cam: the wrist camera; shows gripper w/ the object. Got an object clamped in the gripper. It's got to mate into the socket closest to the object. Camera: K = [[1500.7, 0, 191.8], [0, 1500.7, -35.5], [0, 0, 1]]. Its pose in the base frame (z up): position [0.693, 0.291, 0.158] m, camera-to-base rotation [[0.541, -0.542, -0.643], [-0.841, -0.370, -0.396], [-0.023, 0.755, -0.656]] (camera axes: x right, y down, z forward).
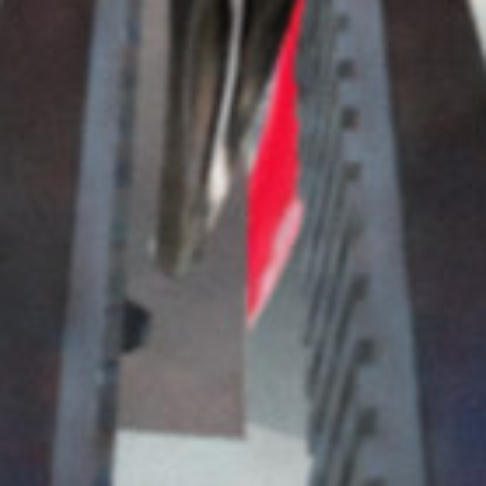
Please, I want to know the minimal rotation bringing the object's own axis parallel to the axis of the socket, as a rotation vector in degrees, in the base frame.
[0, 0, -1]
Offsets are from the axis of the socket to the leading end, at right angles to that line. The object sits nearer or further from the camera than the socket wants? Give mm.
Further, 2 mm.
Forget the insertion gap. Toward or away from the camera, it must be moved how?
Toward the camera
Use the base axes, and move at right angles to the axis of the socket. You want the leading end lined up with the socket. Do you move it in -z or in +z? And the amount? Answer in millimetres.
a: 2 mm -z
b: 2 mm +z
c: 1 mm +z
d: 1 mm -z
c
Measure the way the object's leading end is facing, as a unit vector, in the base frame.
[-0.89, -0.45, 0.01]
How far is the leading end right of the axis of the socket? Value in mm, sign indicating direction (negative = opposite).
5
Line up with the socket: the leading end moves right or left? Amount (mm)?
left, 5 mm
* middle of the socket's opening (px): [113, 325]
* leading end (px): [175, 257]
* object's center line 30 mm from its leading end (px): [207, 78]
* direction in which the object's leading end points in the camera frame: [-0.10, 0.66, 0.75]
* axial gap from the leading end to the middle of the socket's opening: 13 mm
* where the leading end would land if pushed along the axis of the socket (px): [162, 320]
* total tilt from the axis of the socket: 1.0°
